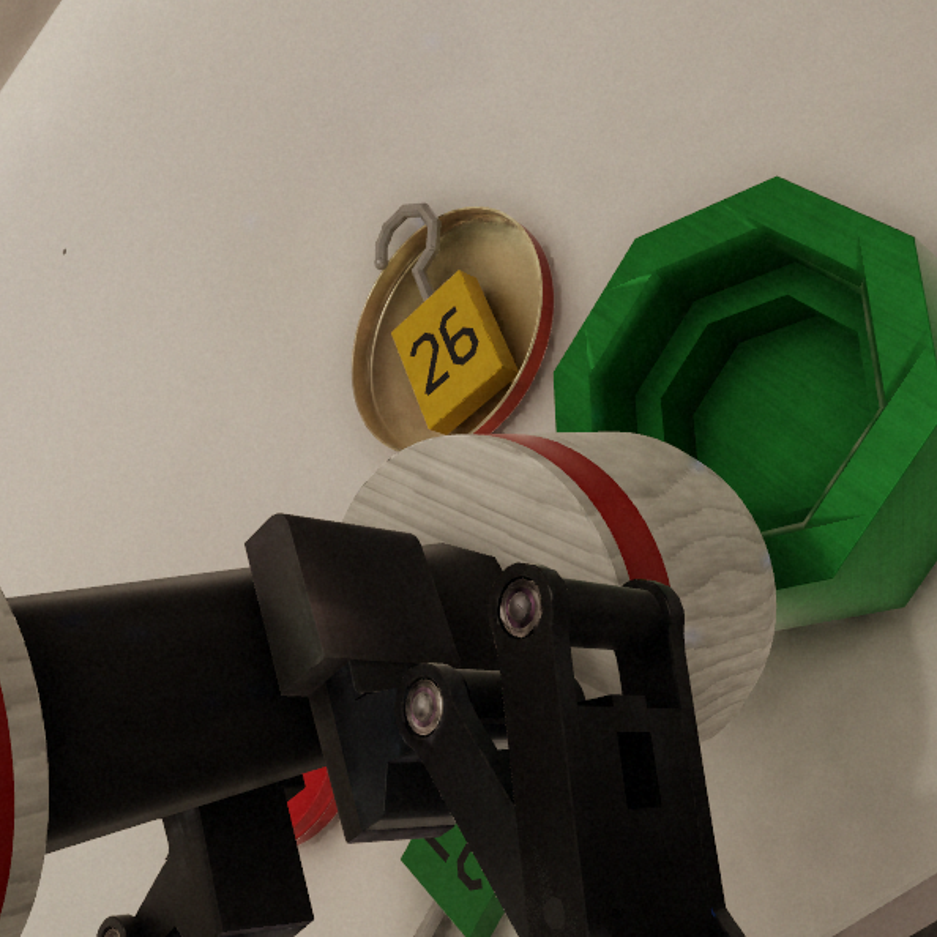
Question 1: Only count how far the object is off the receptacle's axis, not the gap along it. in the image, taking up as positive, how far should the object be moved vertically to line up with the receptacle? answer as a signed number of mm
+37.5 mm
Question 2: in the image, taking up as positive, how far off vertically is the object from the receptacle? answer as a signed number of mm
-37.5 mm
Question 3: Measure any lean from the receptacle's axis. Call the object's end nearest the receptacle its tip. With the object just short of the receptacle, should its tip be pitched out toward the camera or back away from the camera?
Out toward the camera
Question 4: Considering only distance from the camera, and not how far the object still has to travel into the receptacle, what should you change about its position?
Move it farther from the camera
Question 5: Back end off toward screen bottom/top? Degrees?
Toward screen bottom, 14°
